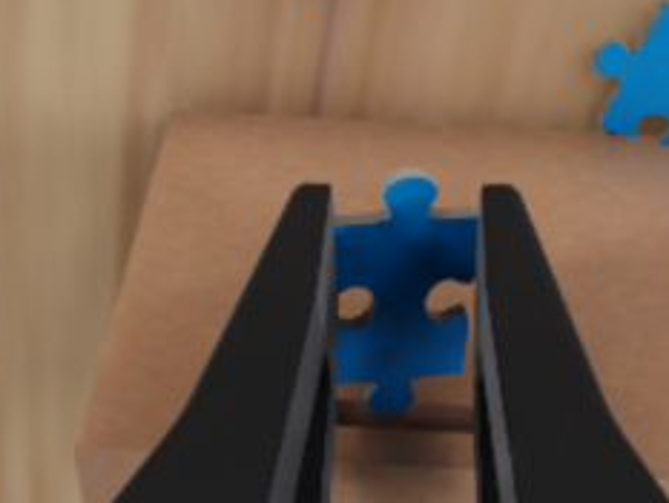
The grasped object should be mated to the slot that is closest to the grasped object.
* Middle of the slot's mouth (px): (412, 416)
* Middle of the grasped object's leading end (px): (388, 408)
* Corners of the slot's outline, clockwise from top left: (334, 399), (490, 407), (492, 434), (331, 425)
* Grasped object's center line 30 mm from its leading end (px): (410, 171)
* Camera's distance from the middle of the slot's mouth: 13.8 cm
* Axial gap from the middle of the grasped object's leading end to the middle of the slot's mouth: 1.1 mm
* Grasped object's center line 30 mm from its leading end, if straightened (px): (404, 177)
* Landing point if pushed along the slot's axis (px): (387, 415)

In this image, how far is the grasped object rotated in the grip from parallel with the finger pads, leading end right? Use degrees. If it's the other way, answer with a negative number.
-5

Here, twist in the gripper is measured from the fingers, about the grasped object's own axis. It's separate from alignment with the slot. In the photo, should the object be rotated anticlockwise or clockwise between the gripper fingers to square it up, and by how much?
It should be rotated 14° clockwise between the fingers.

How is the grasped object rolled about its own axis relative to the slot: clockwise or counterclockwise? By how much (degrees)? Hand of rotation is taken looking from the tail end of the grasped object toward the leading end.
Counterclockwise, 13 degrees

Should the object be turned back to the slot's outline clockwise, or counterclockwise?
clockwise

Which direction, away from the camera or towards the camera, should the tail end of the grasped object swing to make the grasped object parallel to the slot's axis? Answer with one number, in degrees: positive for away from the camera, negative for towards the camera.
-2

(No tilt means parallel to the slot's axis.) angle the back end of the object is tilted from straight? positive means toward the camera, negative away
-2°

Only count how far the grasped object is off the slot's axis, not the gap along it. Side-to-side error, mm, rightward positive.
-2.7 mm

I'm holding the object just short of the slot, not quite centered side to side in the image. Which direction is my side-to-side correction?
Rightward.
